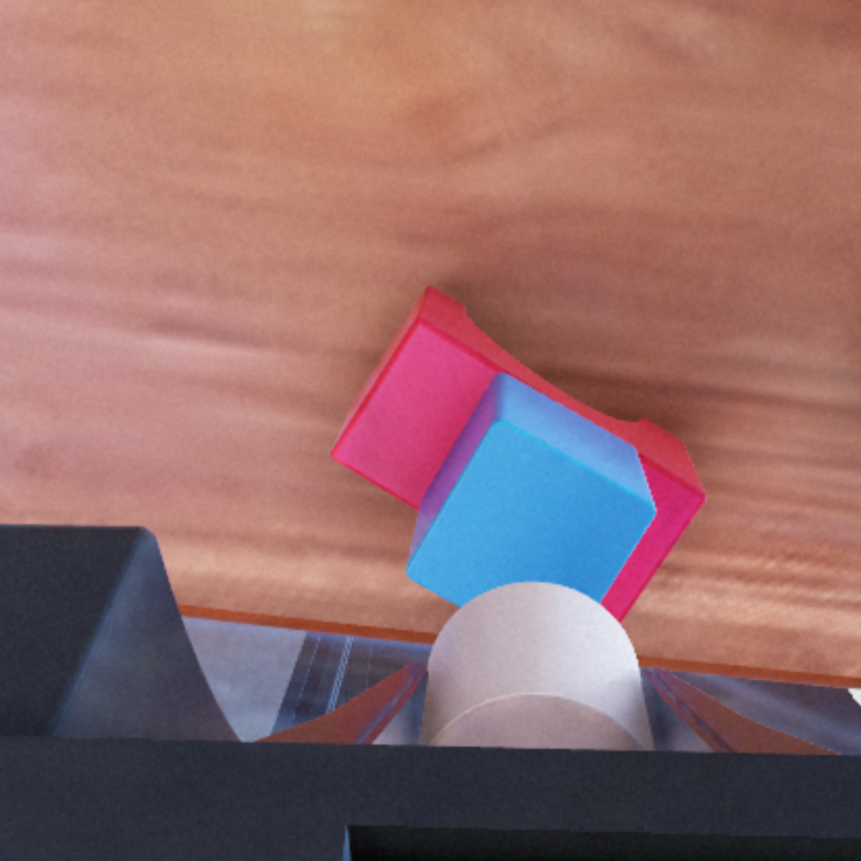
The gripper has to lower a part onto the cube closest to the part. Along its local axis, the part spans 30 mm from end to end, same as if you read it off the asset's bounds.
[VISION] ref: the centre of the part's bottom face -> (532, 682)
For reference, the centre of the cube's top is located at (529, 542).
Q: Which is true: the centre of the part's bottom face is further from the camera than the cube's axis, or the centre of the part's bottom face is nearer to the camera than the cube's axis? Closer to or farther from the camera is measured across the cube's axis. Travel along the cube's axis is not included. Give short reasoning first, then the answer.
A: Leading end at (532, 682), cube at (529, 542)
Gap along the axis ≈ 25.5 mm
Pushed straight on, it lands at (529, 598)
Its miss has a component of 56.2 px further from the camera
Scale that way ≈ 6.17 px/mm
Offset = 56.2 / 6.17 = 9.1 mm
=> further
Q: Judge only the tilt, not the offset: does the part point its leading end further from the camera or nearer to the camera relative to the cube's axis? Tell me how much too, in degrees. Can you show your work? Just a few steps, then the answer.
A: Leading end at (532, 682)
10 mm back along its center line: (534, 721)
If it were straight, that would be at (534, 722)
The difference has a component of 0.9 px nearer to the camera
At about 7.42 px/mm, that's 0.9 / 7.42 = 0.1 mm
Its rear end leans asin(0.1 / 10) = 1° that way, so its leading end points further from the camera
=> further, 1 deg
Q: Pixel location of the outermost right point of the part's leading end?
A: (639, 679)
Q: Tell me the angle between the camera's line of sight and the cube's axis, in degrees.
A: 22 deg
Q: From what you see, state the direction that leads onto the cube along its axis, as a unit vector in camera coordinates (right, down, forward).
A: [0.03, -0.14, 0.99]
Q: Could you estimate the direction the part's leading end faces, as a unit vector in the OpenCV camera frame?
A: [0.04, -0.13, 0.99]
